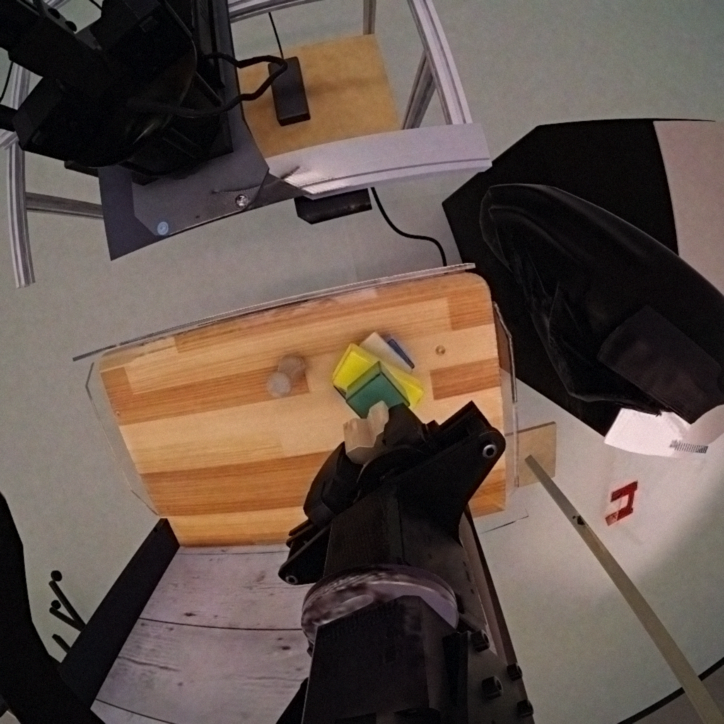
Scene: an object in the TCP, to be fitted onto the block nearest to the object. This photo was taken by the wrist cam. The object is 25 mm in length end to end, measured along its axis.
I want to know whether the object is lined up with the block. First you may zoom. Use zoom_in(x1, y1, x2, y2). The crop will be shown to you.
zoom_in(310, 340, 470, 500)
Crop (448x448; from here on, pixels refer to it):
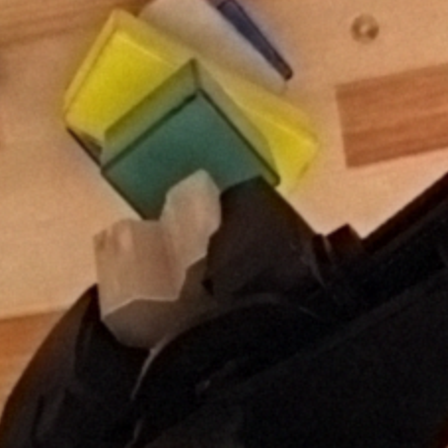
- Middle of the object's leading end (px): (181, 248)
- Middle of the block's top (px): (191, 178)
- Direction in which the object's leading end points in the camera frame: [-0.10, -0.38, 0.92]
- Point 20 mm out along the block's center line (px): (195, 213)
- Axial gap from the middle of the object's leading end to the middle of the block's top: 37 mm
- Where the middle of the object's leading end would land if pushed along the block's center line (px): (175, 179)
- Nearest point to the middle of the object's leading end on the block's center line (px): (199, 247)
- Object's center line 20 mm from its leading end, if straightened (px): (185, 297)

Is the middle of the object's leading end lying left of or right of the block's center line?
Left

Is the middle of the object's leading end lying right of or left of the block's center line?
Left

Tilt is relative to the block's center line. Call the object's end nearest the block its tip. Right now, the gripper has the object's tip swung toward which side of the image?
Left

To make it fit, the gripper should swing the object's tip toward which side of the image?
Right

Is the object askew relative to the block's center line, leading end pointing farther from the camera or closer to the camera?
Closer

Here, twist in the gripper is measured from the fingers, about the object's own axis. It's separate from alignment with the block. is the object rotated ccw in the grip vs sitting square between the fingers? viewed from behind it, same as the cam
no

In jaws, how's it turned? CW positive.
+7.7°

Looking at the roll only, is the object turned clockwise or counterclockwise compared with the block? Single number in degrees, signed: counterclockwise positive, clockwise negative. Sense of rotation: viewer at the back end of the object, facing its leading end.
-7.5
